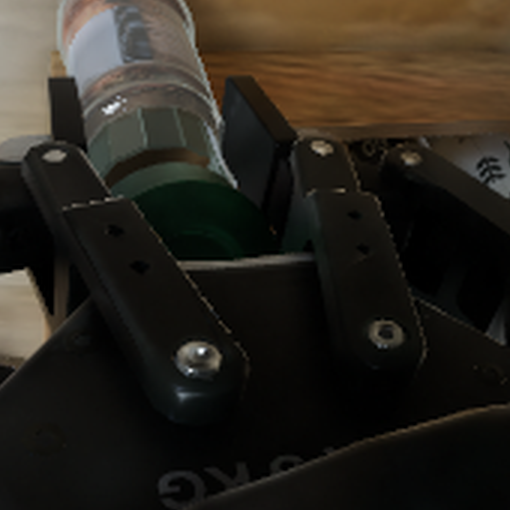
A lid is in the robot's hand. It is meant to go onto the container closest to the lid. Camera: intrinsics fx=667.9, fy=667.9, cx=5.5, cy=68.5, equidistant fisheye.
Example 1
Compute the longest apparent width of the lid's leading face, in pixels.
178 px

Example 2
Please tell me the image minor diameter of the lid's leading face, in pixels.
156 px

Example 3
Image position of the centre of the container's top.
(159, 197)

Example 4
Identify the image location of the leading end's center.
(168, 247)

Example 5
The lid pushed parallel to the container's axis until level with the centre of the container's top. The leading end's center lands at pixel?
(158, 197)

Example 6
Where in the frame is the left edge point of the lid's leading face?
(82, 268)

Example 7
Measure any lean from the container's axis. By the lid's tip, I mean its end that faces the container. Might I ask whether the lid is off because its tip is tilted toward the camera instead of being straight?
No

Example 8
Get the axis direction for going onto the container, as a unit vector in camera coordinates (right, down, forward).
[0.03, -0.55, 0.84]

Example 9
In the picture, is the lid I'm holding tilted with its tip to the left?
Yes

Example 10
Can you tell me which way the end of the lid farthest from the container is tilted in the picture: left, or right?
Right

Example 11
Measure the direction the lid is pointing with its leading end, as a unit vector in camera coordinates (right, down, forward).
[0.04, -0.13, 0.99]

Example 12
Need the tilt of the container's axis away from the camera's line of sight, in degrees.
45 degrees

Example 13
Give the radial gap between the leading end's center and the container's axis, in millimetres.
0.2 mm
